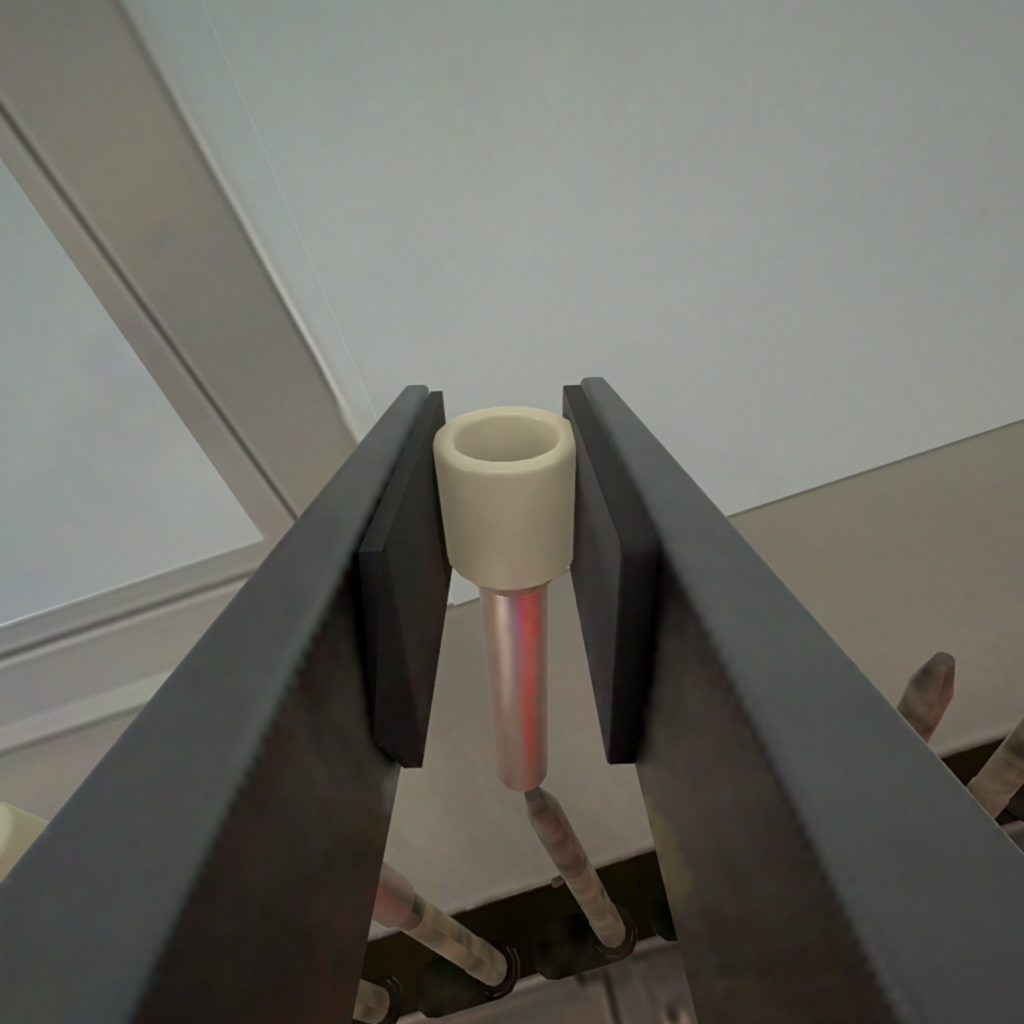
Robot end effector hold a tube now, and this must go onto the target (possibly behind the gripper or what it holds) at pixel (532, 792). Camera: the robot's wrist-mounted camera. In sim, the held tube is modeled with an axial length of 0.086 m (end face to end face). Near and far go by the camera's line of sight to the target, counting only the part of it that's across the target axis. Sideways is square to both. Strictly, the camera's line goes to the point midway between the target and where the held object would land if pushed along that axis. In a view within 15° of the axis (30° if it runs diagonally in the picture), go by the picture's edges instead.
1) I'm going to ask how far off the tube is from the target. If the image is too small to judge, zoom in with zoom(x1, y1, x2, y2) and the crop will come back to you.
zoom(420, 670, 580, 830)
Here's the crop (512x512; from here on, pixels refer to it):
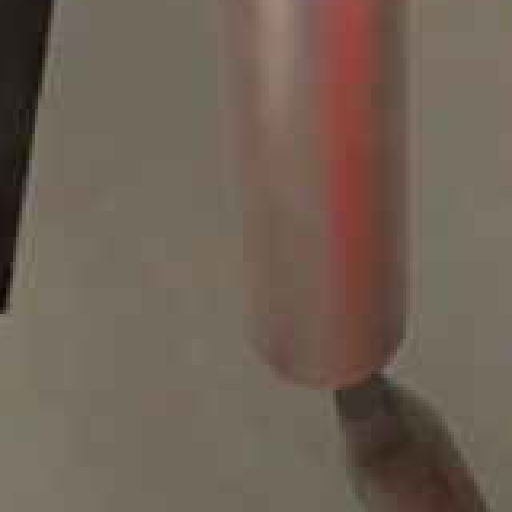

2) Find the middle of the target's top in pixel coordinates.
(360, 391)

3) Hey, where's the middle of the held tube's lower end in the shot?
(326, 308)

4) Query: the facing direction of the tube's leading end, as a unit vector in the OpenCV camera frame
[0.04, 0.83, 0.56]

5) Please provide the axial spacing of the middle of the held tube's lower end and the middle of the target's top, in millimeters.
5.6 mm

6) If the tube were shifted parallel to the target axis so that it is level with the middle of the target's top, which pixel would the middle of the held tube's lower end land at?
(343, 339)

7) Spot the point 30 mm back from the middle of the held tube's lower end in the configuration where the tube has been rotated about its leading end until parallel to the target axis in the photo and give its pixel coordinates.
(213, 105)

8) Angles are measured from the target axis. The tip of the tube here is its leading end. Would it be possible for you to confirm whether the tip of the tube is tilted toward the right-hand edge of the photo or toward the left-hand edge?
It is tilted toward the left-hand edge.

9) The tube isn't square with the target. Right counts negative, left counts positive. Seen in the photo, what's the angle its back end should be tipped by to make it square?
14.1°

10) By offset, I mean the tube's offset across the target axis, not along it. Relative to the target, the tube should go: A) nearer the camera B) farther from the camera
A

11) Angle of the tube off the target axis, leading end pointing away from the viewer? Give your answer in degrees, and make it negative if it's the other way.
-0.3

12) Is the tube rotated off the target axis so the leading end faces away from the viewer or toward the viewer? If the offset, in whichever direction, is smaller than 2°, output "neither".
neither
